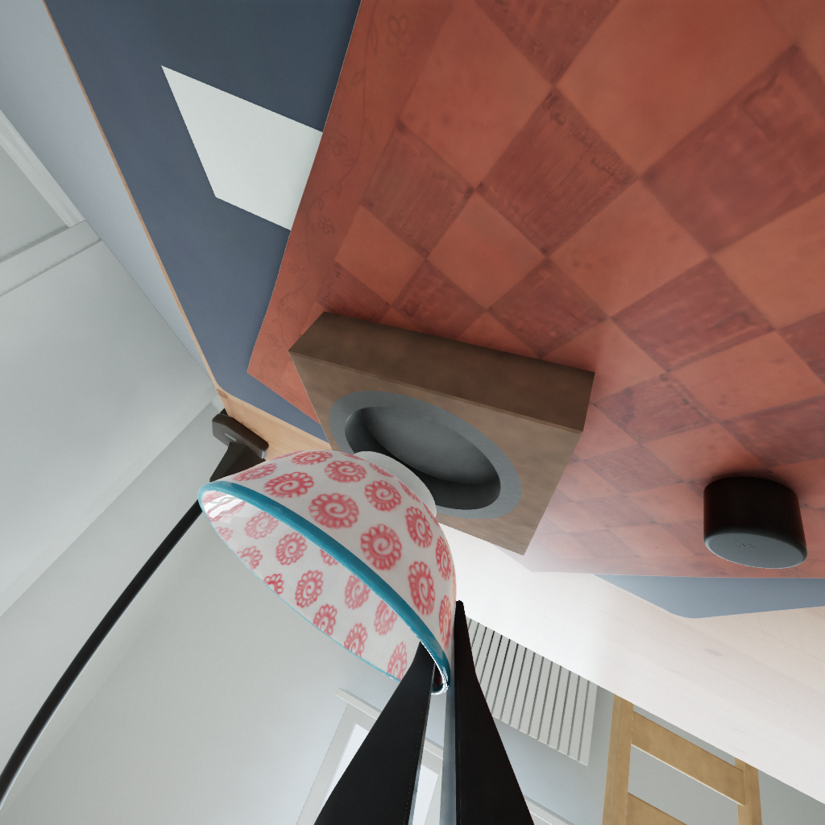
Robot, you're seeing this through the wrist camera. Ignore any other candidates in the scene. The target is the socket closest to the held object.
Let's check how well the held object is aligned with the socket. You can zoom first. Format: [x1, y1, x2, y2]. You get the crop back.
[190, 320, 590, 720]
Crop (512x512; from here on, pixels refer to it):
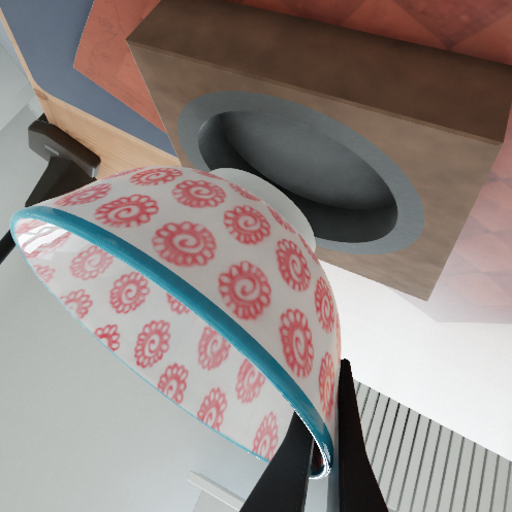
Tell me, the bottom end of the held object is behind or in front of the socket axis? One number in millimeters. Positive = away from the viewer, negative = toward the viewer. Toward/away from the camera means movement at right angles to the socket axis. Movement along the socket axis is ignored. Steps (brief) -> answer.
Leading end at (258, 215), socket at (292, 184)
Gap along the axis ≈ 16.4 mm
Pushed straight in, it lands at (276, 181)
Its miss has a component of 4.7 px away from the viewer
Scale that way ≈ 1.12 px/mm
Offset = 4.7 / 1.12 = 4.2 mm
=> 4.2
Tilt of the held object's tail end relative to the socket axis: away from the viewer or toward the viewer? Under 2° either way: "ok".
toward
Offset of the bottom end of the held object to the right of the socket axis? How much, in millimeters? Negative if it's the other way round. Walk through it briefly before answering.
Leading end at (258, 215), socket at (292, 184)
Gap along the axis ≈ 16.4 mm
Pushed straight in, it lands at (276, 181)
Its miss has a component of 15.5 px to the left
Scale that way ≈ 2.51 px/mm
Offset = 15.5 / 2.51 = 6.2 mm
=> -6.2
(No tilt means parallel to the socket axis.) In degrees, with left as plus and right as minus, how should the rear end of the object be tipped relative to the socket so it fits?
-8°
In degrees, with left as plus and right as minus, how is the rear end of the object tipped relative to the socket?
+8°
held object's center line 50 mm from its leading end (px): (174, 328)
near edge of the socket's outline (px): (320, 131)
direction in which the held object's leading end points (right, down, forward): [0.50, -0.59, 0.63]
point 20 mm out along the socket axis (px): (271, 227)
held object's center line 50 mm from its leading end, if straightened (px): (192, 344)
